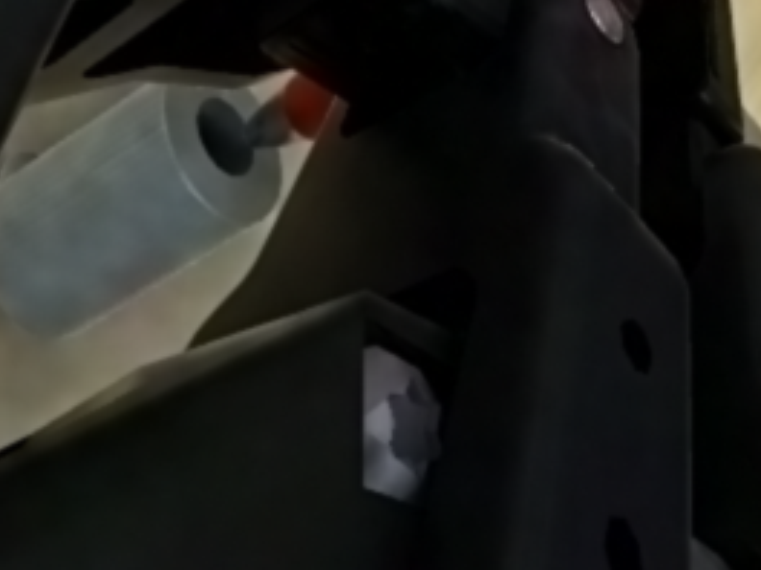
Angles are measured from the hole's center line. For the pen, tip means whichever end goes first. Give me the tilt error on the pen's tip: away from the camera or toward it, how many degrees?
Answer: Away from the camera, 19°
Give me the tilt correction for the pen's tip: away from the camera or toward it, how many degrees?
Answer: Toward the camera, 19°
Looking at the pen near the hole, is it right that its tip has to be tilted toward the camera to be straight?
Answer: Yes
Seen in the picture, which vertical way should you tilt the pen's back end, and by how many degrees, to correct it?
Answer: Up, 4°
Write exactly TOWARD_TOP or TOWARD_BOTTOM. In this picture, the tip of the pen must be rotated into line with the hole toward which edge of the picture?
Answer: TOWARD_BOTTOM
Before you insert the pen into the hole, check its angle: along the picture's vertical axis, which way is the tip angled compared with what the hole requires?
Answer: Up
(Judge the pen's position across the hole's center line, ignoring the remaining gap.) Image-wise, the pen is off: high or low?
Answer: Low
